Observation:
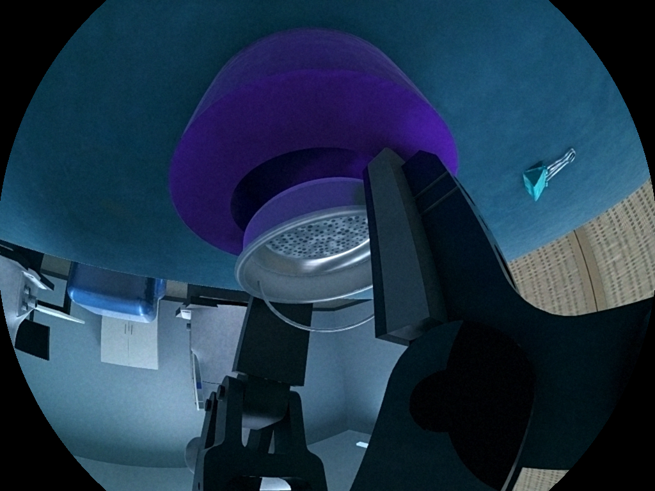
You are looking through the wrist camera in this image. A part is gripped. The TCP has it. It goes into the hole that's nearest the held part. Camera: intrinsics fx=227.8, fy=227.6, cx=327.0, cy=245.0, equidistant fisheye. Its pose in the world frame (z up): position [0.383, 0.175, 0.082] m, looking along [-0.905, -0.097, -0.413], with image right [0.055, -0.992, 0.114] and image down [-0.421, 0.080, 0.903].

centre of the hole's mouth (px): [317, 213]
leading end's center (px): [323, 227]
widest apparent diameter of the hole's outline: 172 px
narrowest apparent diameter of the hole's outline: 100 px
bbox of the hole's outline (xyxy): [230, 147, 401, 248]
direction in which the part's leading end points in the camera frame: [-0.19, -0.85, 0.50]
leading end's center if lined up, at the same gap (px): [319, 228]
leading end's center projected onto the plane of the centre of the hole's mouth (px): [321, 212]

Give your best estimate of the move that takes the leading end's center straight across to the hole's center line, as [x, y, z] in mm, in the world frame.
[-0.4, 1.2, 0.0]

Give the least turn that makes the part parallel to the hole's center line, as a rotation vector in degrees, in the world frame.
[-4, -6, 0]

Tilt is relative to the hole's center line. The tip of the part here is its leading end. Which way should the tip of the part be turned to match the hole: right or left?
Right

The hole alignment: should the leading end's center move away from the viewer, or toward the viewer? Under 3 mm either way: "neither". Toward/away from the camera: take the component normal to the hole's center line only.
neither

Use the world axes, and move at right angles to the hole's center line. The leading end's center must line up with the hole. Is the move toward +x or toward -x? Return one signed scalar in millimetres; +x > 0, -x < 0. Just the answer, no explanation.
0

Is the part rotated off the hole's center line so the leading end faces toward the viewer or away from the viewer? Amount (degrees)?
5° away

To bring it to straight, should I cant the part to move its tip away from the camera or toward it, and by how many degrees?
Tip toward the camera, 5°

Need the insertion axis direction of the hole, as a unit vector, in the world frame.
[0.00, 0.00, -1.00]

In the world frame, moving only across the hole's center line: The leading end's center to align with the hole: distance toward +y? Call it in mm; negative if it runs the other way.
1
